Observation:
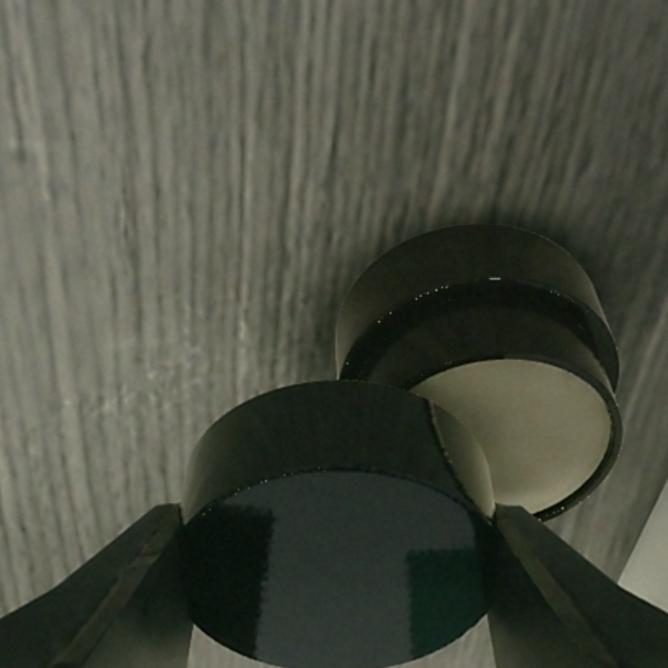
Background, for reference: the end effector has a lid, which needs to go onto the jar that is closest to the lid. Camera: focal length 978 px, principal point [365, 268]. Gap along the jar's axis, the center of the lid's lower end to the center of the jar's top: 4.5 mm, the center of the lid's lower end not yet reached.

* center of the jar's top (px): [491, 451]
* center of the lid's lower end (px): [337, 491]
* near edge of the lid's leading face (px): [316, 380]
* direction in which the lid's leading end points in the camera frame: [-0.02, -0.59, 0.81]
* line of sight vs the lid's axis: 49 deg
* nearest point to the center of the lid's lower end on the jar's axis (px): [496, 474]
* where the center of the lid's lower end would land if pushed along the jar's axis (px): [336, 468]
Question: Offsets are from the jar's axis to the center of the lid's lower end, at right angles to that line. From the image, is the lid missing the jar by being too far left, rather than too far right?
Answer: Yes
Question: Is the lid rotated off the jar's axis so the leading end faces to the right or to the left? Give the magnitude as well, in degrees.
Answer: 2 deg right
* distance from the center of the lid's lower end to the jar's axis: 23.6 mm
